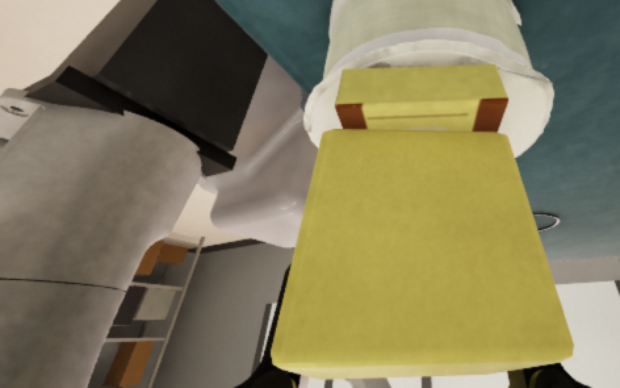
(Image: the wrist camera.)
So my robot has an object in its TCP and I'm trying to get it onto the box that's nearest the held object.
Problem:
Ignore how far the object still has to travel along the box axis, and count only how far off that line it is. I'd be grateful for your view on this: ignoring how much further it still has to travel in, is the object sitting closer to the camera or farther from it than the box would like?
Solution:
closer
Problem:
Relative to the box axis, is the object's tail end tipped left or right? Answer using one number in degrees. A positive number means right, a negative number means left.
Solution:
1
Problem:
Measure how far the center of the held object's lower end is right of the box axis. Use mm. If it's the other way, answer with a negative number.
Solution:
-6.7
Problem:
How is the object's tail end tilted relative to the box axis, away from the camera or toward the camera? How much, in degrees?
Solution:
toward, 7°
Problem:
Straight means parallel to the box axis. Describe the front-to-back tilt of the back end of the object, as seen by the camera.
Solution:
Leaning toward the camera
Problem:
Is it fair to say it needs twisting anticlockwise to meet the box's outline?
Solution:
Yes
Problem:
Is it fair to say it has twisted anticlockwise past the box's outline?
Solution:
No
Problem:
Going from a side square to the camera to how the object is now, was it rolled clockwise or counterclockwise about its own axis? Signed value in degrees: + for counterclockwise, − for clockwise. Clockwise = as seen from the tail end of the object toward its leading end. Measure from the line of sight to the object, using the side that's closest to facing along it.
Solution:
-6
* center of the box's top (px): (422, 179)
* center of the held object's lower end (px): (408, 179)
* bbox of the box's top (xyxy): [332, 99, 515, 218]
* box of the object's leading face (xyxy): [324, 125, 504, 214]
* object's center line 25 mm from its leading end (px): (411, 230)
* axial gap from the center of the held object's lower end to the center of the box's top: 4.7 mm
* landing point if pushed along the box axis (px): (408, 170)
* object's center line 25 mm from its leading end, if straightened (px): (410, 233)
